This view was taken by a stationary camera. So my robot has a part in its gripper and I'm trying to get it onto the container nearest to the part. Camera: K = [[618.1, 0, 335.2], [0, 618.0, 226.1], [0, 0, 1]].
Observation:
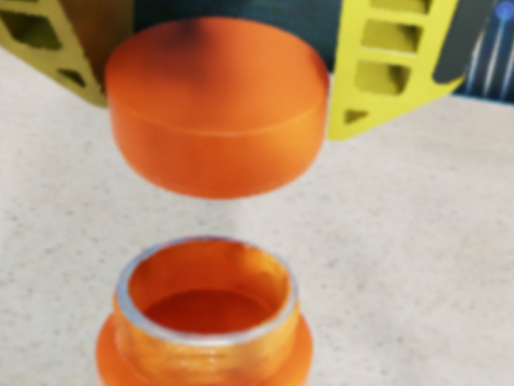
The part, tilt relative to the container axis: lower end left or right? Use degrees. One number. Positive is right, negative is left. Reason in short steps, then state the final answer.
Lower end at (221, 132)
10 mm back along its center line: (221, 98)
If it were straight, that would be at (223, 94)
The difference has a component of 2.1 px left
At about 4.25 px/mm, that's 2.1 / 4.25 = 0.5 mm
Its top leans asin(0.5 / 10) = 3° that way, so its lower end points right
So: 3
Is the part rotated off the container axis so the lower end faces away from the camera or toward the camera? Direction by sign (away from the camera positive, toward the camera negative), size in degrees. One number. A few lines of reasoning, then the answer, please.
Lower end at (221, 132)
10 mm back along its center line: (221, 98)
If it were straight, that would be at (223, 94)
The difference has a component of 3.3 px toward the camera
At about 1.46 px/mm, that's 3.3 / 1.46 = 2.3 mm
Its top leans asin(2.3 / 10) = 13° that way, so its lower end points away from the camera
So: 13
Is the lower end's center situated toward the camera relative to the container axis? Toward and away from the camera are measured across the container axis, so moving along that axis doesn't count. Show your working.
Lower end at (221, 132), container at (210, 282)
Gap along the axis ≈ 25.5 mm
Pushed straight on, it lands at (218, 220)
Its miss has a component of 61.5 px away from the camera
Scale that way ≈ 2.21 px/mm
Offset = 61.5 / 2.21 = 27.8 mm
So: No
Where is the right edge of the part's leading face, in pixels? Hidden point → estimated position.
(320, 135)
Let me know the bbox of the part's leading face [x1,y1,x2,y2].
[116, 79, 321, 199]
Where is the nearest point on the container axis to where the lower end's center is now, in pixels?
(213, 184)
